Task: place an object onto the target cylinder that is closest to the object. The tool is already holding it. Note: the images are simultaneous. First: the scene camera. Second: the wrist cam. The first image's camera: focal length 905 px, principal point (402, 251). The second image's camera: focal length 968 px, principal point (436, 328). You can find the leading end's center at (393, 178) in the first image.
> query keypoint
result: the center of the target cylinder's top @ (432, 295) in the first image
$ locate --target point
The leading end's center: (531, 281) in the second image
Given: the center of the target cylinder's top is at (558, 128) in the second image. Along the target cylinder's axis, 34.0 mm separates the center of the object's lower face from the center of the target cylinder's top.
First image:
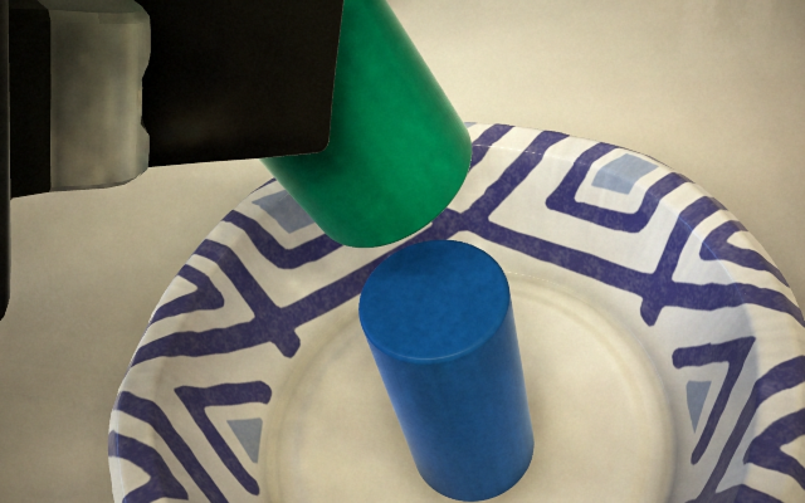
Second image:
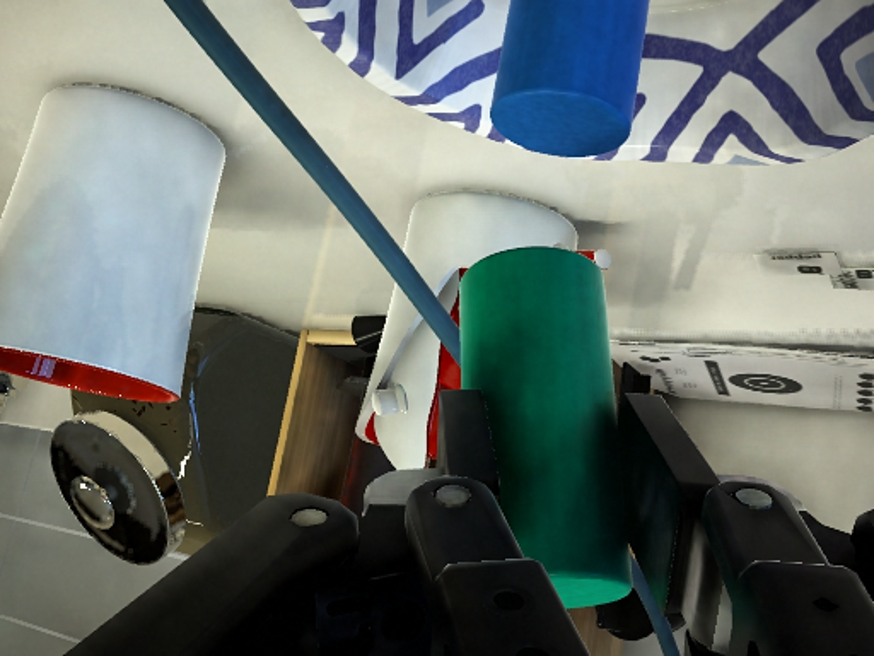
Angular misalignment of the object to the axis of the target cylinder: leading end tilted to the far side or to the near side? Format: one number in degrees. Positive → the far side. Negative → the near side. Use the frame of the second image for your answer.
13

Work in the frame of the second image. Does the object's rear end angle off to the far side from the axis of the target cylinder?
no

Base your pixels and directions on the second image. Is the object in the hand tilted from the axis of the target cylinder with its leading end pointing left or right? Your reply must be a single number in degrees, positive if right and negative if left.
-11

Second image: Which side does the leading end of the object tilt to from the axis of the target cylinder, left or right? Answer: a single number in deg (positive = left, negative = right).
11

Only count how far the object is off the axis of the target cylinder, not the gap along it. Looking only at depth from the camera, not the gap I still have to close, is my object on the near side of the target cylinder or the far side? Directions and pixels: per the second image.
It's on the near side.

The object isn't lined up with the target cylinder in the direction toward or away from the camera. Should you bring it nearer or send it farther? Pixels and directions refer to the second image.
Farther
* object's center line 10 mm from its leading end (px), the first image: (363, 138)
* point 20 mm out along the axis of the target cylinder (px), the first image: (414, 226)
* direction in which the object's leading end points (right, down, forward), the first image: [0.46, 0.55, 0.69]
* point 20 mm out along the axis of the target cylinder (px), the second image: (543, 218)
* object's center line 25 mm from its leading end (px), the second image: (537, 399)
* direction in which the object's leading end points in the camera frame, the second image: [-0.01, -0.90, 0.45]
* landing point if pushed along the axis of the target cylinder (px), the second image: (557, 124)
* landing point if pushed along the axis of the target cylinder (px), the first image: (427, 302)

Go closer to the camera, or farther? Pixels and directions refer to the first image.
Farther.

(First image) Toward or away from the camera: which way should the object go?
Away from the camera
